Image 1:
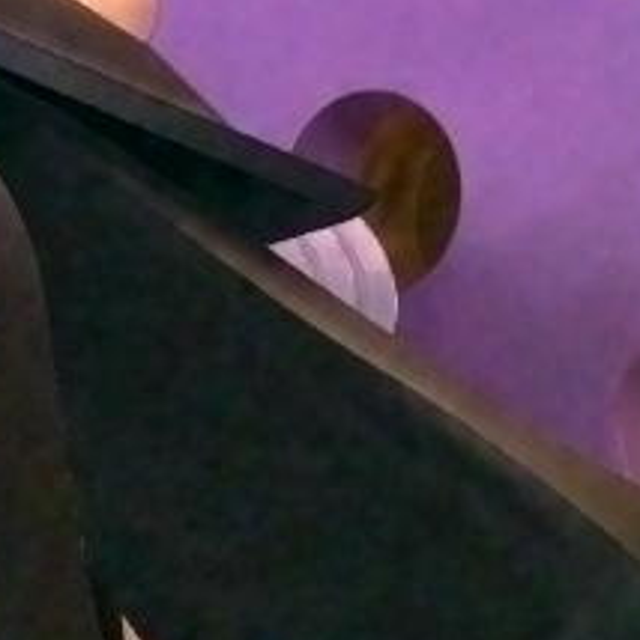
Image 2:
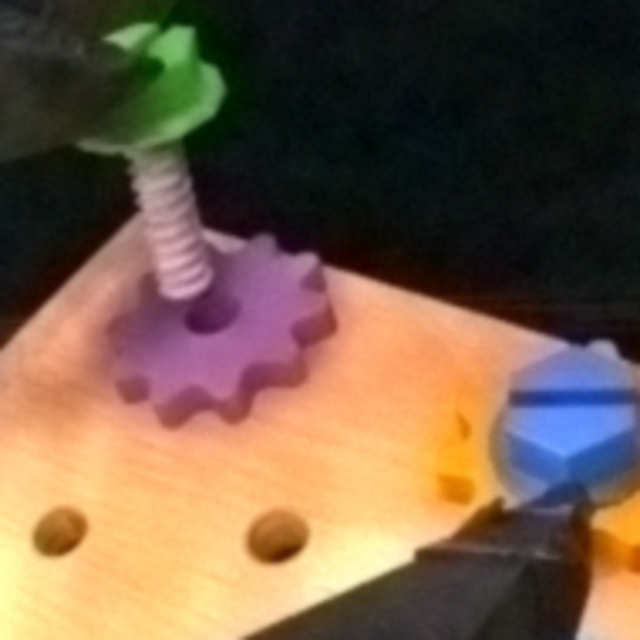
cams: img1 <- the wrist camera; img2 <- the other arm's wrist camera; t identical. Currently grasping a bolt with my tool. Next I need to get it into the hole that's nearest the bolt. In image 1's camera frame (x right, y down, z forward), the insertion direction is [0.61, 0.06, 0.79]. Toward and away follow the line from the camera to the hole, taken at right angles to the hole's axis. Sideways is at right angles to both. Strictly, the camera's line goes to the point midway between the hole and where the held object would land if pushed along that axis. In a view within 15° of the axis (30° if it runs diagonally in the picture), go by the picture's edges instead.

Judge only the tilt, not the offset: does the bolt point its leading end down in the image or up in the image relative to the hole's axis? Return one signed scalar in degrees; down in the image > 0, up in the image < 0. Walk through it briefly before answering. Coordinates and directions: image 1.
Leading end at [340, 294]
10 mm back along its center line: [236, 287]
If it were straight, that would be at [251, 290]
The difference has a component of 2.5 px up in the image
At about 16.74 px/mm, that's 2.5 / 16.74 = 0.1 mm
Its back end leans asin(0.1 / 10) = 1° that way, so its leading end points down in the image
=> 1
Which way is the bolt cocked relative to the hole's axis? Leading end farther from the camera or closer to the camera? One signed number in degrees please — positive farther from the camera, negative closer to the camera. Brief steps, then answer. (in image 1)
Leading end at [340, 294]
10 mm back along its center line: [236, 287]
If it were straight, that would be at [251, 290]
The difference has a component of 15.2 px farther from the camera
At about 14.02 px/mm, that's 15.2 / 14.02 = 1.1 mm
Its back end leans asin(1.1 / 10) = 6° that way, so its leading end points closer to the camera
=> -6
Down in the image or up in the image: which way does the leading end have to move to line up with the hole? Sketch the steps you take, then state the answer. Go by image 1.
Leading end at [340, 294], hole at [368, 193]
Gap along the axis ≈ 5.2 mm
Pushed straight in, it lands at [383, 296]
Its miss has a component of 101.1 px down in the image
Scale that way ≈ 15.61 px/mm
Offset = 101.1 / 15.61 = 6.5 mm
=> up
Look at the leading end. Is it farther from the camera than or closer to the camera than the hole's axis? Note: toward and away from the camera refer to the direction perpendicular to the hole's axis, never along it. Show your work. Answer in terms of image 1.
Image 1: leading end at [340, 294], hole at [368, 193]
Image 2: leading end at [184, 289], hole at [212, 313]
Let g be the gap along the axis, d the offset away from image 1's camera, and s the offset downward in image 1
s ≈ 6.5 mm
In image 1 it looks 1.1 mm out along the axis: 0.52 g + 0.85 d - 0.03 s = 1.1
In image 2 it looks 7.5 mm out along the axis: 0.78 g + 0.23 d + 0.59 s = 7.5
Solving: g = 5.2 mm, d = -1.6 mm
=> closer
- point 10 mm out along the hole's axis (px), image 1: [283, 185]
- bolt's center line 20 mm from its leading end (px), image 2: [166, 216]
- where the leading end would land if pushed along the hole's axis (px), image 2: [191, 306]
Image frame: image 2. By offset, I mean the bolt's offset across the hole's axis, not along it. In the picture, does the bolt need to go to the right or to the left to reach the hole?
It needs to go to the right.
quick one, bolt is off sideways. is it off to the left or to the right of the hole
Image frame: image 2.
to the left
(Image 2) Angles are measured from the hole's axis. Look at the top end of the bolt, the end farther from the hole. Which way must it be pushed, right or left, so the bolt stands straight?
Left
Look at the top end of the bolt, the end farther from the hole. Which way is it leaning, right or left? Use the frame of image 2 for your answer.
Right
